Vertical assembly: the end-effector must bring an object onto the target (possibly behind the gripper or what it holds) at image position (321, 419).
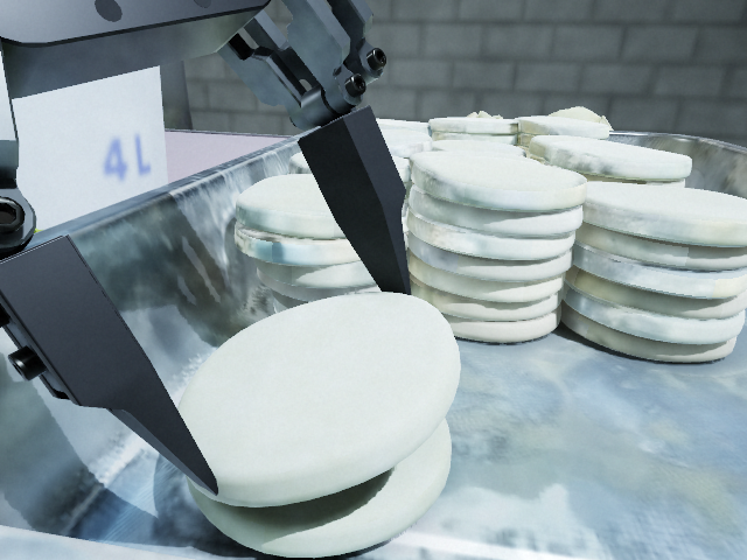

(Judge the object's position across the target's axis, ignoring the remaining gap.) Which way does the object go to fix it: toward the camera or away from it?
Away from the camera, 5 mm.

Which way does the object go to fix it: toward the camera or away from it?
Away from the camera, 5 mm.

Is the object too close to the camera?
Yes.

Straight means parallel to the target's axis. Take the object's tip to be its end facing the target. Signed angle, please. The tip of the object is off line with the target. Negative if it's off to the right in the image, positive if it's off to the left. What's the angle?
-16°

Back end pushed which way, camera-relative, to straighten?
Away from the camera.
